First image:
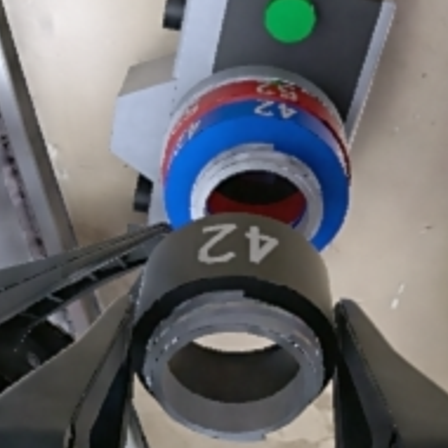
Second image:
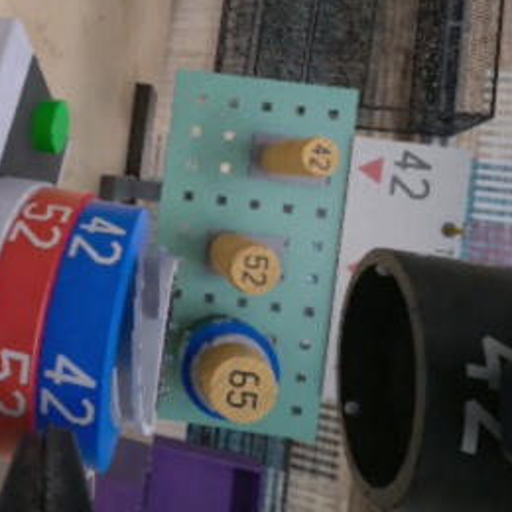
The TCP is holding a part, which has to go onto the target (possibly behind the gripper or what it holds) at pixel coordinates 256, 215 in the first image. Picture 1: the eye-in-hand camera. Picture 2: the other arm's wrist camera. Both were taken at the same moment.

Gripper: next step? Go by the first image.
Move the part 5 mm to the right and 3 mm away from the viewer. Then guide it straight on.
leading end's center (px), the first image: (235, 291)
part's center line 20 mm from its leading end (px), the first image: (234, 341)
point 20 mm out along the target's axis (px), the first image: (255, 253)
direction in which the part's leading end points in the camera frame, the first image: [0.01, -0.65, 0.76]
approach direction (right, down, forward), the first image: [0.02, -0.65, 0.76]
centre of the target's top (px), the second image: (166, 339)
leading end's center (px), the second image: (369, 367)
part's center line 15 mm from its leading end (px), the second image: (451, 383)
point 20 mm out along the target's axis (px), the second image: (254, 357)
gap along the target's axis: 42 mm
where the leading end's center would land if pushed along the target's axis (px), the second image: (167, 326)
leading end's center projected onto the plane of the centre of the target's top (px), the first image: (240, 206)
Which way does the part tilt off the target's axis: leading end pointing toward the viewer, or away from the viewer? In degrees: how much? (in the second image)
1° toward
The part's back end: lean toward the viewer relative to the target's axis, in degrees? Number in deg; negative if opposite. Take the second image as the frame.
-1
